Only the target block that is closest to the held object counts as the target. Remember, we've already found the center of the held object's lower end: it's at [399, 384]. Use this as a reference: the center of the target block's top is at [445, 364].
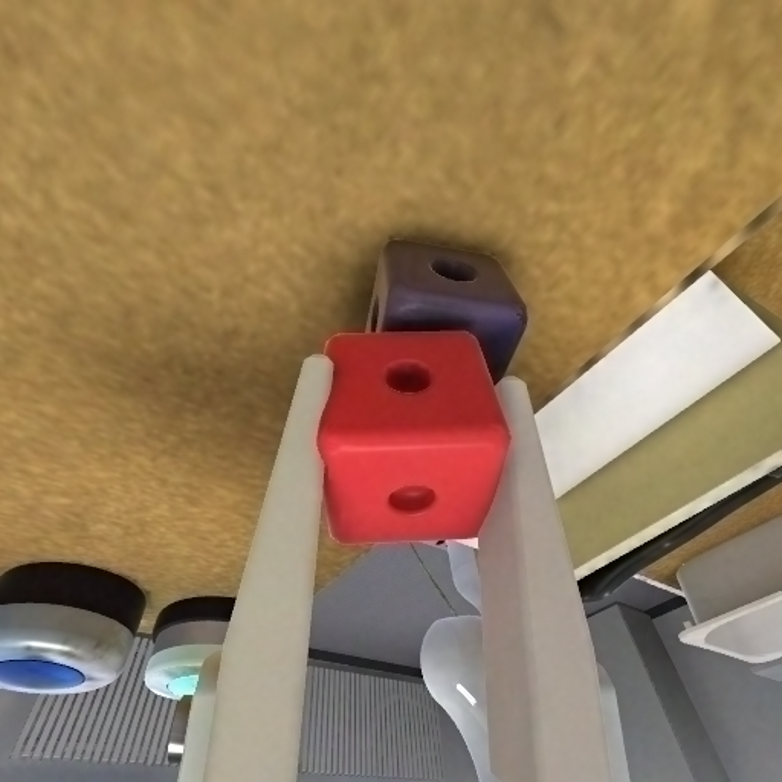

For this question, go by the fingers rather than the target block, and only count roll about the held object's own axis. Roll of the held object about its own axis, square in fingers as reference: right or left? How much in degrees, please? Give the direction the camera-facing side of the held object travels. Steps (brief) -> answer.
Across its leading end, its midline runs from [332, 386] to [465, 382]
Square in the fingers, that would run from [332, 378] to [463, 391]
So it's rolled about 9° left
So: Left, 9°

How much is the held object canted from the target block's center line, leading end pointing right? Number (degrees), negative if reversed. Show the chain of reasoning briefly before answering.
Leading end at [399, 384]
30 mm back along its center line: [410, 486]
If it were straight, that would be at [411, 484]
The difference has a component of 1.0 px left
At about 5.21 px/mm, that's 1.0 / 5.21 = 0.2 mm
Its rear end leans asin(0.2 / 30) = 0° that way
So: 0

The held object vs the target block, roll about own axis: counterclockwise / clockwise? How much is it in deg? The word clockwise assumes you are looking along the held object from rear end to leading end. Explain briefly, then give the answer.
Across its leading end, its midline runs from [332, 386] to [465, 382]
Matched to the target block, that would run from [332, 376] to [463, 392]
So it's rolled about 11° counterclockwise
So: Counterclockwise, 11°

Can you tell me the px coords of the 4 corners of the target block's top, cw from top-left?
[393, 294], [533, 316], [486, 418], [368, 406]

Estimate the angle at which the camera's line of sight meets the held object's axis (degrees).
41°

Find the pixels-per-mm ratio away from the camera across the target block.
3.2

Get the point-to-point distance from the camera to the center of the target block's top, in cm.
10.9 cm

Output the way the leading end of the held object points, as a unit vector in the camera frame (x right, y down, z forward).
[-0.06, -0.66, 0.75]

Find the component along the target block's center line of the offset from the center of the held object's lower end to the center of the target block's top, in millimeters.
3.6 mm

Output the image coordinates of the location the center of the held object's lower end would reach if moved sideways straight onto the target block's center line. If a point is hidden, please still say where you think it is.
[447, 373]

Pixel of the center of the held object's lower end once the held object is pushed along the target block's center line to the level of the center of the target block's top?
[398, 375]

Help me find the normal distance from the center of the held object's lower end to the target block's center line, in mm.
12.0 mm
